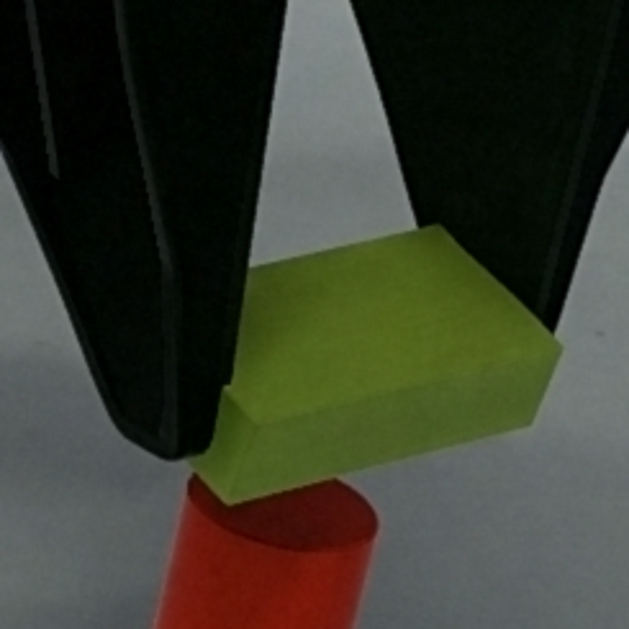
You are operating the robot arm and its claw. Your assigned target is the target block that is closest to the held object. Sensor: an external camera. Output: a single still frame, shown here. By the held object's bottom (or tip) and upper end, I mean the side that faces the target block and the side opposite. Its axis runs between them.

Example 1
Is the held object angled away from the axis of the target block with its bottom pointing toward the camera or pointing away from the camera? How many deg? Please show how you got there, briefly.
Bottom at x=321, y=401
10 mm back along its center line: x=345, y=339
If it were straight, that would be at x=338, y=329
The difference has a component of 6.1 px toward the camera
At about 3.32 px/mm, that's 6.1 / 3.32 = 1.8 mm
Its upper end leans asin(1.8 / 10) = 10° that way, so its bottom points away from the camera
Answer: away, 10°
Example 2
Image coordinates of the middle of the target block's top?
x=283, y=501
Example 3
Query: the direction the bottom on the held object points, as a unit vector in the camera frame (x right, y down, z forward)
[-0.32, 0.77, 0.56]
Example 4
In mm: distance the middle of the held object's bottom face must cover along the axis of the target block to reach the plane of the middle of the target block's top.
15.3 mm
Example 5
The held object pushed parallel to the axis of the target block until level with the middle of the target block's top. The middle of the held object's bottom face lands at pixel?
x=294, y=511
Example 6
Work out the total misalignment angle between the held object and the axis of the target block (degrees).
12°
